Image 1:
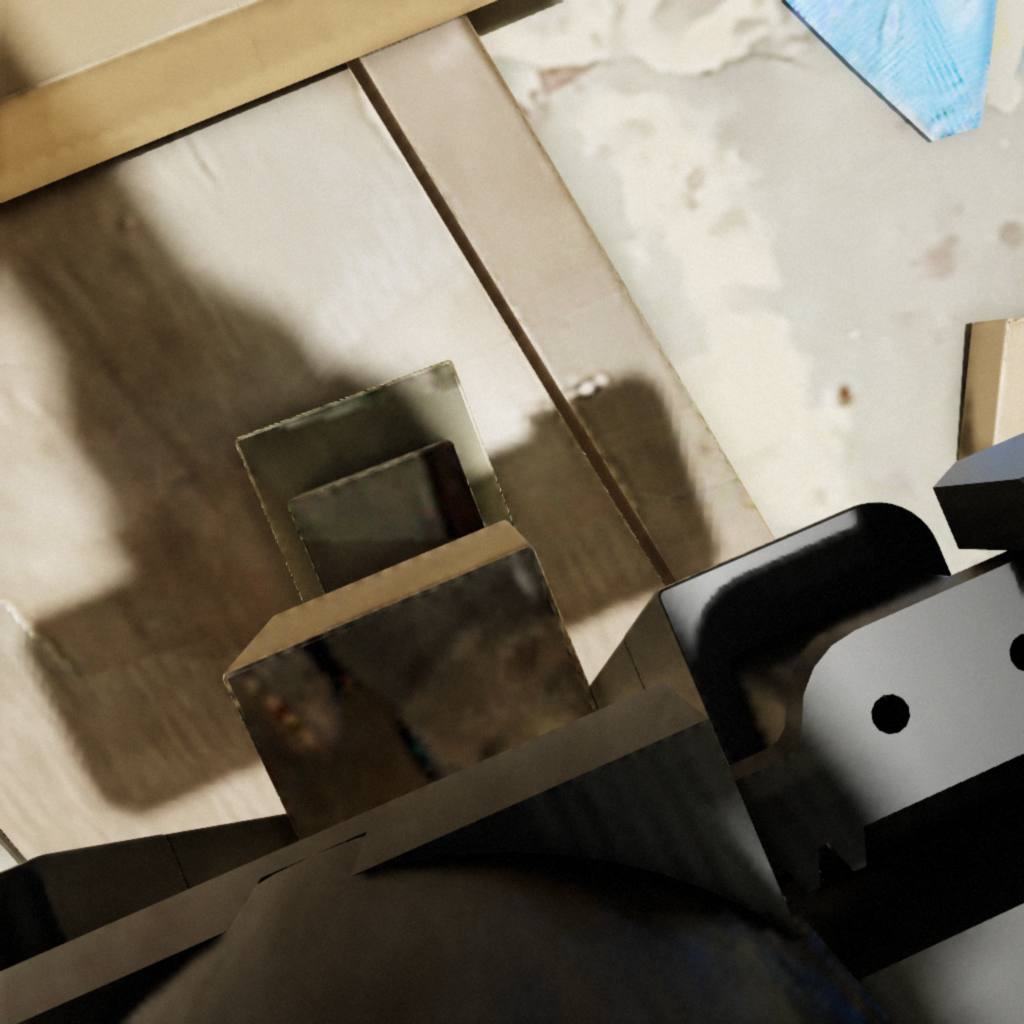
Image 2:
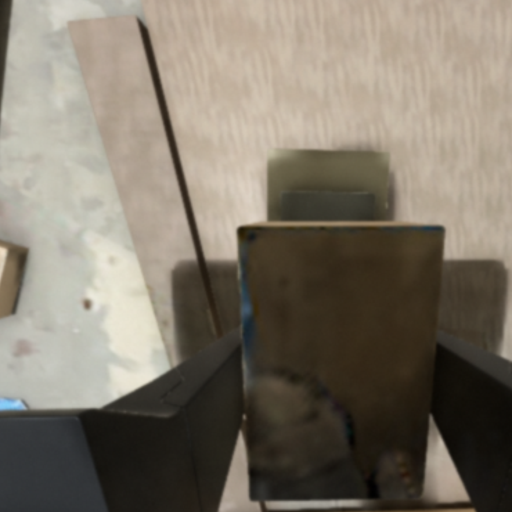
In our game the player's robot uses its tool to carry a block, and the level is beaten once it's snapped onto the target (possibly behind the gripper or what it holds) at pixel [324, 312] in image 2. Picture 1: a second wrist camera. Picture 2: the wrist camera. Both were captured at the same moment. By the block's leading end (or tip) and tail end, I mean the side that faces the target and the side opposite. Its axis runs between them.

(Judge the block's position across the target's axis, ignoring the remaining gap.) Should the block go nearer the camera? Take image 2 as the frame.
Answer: No
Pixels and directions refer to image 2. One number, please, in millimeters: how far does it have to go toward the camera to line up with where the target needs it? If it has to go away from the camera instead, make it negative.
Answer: -3.0 mm
